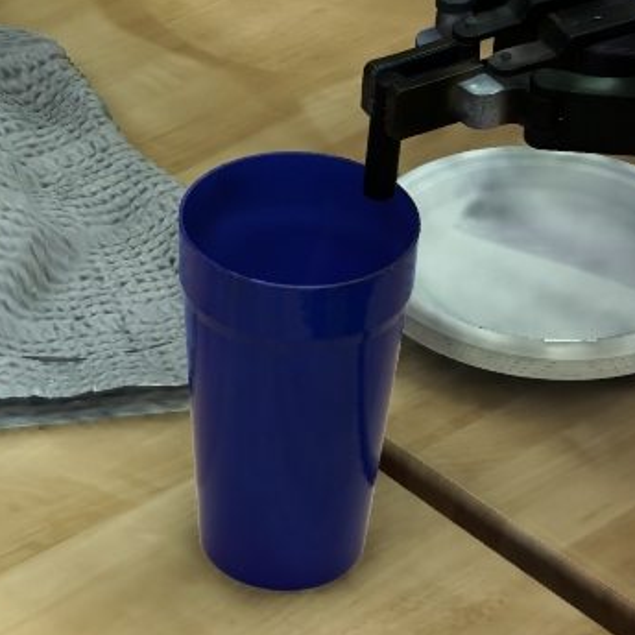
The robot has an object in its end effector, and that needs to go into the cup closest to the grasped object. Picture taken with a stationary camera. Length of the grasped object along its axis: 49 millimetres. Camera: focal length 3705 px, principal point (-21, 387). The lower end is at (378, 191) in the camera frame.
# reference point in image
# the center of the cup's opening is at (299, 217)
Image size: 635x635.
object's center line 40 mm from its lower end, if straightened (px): (385, 98)
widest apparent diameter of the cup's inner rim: 234 px
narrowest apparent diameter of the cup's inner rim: 132 px
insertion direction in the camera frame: [0.01, 0.80, 0.60]

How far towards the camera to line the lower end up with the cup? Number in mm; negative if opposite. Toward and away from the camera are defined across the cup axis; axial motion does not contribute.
18.6

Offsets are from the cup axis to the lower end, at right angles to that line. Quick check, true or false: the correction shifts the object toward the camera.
True
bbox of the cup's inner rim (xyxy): [183, 153, 416, 284]
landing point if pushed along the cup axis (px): (378, 193)
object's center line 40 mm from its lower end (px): (388, 99)
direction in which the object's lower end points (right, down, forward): [-0.02, 0.79, 0.61]
